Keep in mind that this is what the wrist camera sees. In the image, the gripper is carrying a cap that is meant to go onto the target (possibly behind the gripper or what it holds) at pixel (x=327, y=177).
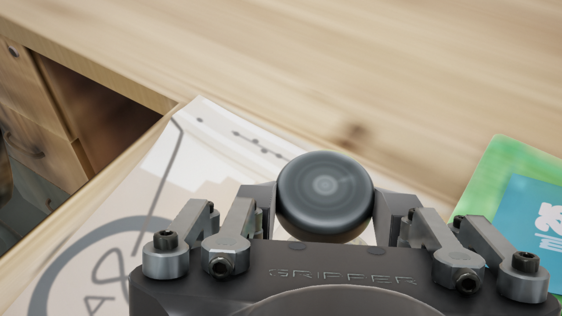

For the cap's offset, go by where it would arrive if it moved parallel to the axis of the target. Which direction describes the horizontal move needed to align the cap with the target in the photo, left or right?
Right
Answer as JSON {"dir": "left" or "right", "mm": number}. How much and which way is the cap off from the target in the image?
{"dir": "left", "mm": 1.5}
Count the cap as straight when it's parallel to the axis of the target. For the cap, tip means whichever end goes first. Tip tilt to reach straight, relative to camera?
3° toward the camera.
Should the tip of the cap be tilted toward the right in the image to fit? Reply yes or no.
yes
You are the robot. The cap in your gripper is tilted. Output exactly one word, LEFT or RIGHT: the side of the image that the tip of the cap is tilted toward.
LEFT
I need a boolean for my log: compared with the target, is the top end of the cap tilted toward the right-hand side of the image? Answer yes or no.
yes
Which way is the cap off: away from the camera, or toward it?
toward
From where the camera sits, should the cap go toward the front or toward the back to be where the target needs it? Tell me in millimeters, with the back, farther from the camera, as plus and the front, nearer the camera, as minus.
+21.8 mm
